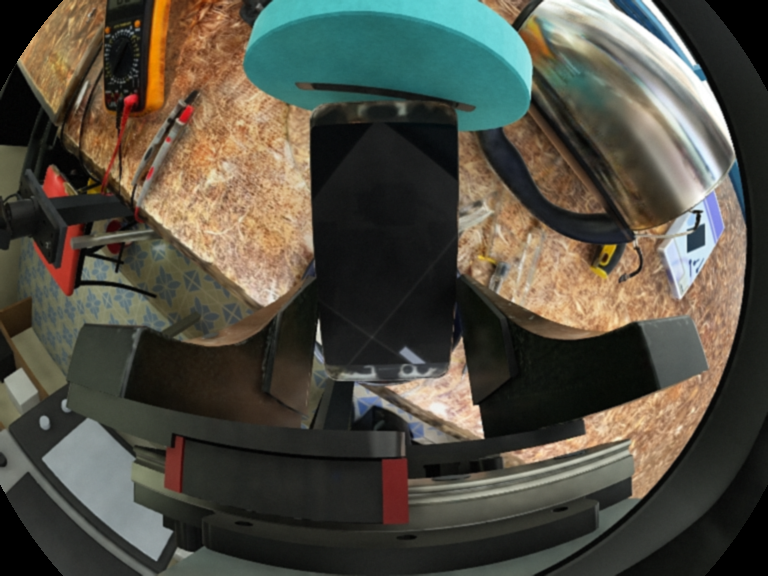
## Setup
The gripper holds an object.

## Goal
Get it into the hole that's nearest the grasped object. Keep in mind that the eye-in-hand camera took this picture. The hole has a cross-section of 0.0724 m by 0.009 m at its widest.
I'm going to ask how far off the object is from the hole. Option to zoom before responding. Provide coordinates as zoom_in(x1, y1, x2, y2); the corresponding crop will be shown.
zoom_in(220, 10, 650, 440)
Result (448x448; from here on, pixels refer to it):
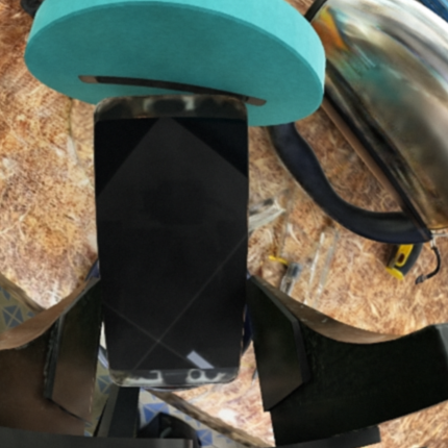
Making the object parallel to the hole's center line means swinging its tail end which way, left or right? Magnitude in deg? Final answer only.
9° left
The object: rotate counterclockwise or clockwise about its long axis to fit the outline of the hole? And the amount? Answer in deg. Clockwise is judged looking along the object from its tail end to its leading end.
1° counterclockwise
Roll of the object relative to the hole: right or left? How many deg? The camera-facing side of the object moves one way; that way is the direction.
1° right
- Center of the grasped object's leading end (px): (170,95)
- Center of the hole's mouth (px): (171,85)
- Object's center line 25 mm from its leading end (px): (171,145)
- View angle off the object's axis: 71°
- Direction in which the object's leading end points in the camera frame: [-0.02, -0.96, -0.28]
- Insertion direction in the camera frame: [0.15, -0.95, -0.28]
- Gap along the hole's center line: 4.8 mm
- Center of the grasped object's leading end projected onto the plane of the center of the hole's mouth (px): (172,86)
